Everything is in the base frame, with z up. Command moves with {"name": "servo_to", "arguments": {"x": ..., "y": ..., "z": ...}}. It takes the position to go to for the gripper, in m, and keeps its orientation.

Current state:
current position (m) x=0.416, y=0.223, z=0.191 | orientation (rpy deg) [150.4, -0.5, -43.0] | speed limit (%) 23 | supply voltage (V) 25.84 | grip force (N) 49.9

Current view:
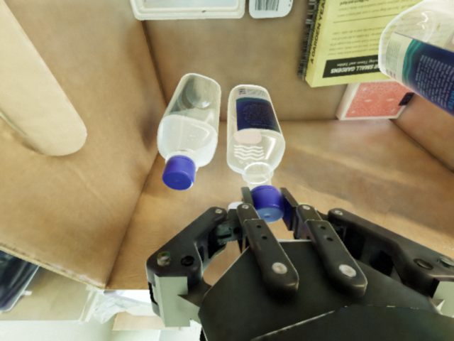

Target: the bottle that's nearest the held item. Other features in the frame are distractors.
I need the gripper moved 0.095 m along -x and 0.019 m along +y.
{"name": "servo_to", "arguments": {"x": 0.321, "y": 0.242, "z": 0.191}}
